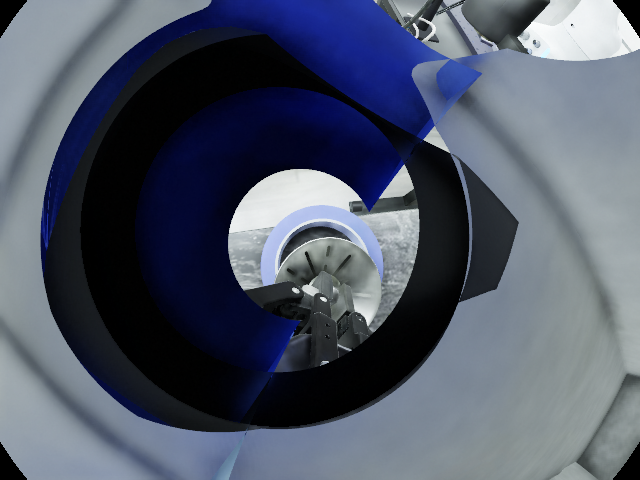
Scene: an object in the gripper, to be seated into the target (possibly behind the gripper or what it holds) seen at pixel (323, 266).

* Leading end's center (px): [324, 291]
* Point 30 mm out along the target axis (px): [327, 266]
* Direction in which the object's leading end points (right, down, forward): [-0.24, 0.03, 0.97]
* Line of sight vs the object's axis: 18 degrees
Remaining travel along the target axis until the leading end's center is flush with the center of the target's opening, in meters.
Hard to tell when looking along the axis: about 0.000 to 0.022 m. A look from the side would help.
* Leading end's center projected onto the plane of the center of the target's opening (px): [323, 290]
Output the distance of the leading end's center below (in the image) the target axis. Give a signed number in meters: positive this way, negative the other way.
0.020
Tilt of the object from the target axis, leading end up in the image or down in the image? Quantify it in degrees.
Hard to tell from this view: somewhere between 27 degrees up and 8 degrees down. I'd look again from closer, or from another side.
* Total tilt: 10 degrees
